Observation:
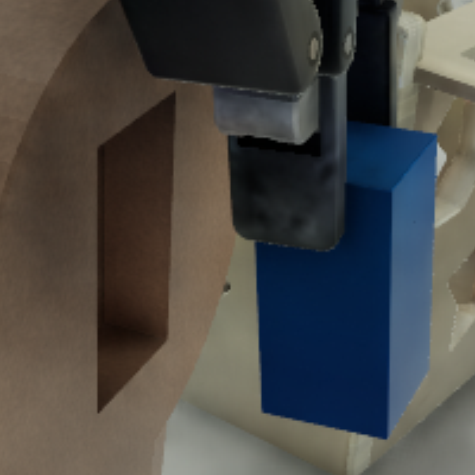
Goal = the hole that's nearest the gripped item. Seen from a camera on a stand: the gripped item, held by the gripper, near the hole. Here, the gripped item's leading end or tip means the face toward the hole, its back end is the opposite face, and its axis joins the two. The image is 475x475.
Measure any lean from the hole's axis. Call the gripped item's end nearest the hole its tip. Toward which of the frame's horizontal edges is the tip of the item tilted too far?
Toward the bottom edge
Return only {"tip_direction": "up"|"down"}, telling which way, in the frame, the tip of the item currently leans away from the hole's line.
{"tip_direction": "down"}
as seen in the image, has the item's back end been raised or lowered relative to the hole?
it's been raised.
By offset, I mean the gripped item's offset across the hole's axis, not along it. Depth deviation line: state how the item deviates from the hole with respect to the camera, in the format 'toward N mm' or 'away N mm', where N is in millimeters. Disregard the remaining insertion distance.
away 12 mm
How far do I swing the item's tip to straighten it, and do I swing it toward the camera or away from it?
4°, toward the camera
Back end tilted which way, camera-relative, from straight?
Toward the camera.
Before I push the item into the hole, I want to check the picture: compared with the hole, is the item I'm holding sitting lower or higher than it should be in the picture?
higher
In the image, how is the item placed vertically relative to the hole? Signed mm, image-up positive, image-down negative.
+6 mm
